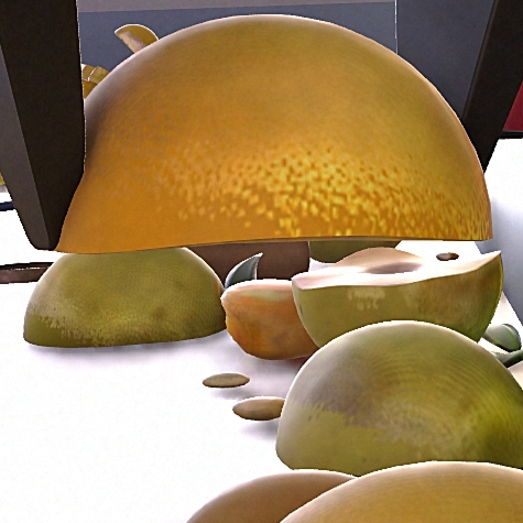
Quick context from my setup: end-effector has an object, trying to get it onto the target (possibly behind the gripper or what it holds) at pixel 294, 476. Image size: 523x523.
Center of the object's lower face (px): (269, 245)
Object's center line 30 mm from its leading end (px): (266, 38)
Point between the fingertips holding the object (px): (261, 240)
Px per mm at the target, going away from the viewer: 1.8
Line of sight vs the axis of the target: 74 degrees
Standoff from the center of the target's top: 36.2 mm
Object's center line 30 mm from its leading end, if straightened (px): (258, 37)
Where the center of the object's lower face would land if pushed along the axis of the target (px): (281, 484)
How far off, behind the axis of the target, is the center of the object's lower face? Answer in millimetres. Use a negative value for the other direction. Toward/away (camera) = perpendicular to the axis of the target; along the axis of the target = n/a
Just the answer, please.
-3.8
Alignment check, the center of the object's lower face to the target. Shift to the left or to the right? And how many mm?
Right, 2.1 mm
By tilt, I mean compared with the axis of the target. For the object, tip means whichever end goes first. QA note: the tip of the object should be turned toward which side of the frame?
Right
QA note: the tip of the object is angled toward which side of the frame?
Left
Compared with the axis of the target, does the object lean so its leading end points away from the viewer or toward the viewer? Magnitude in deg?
Toward, 4 degrees
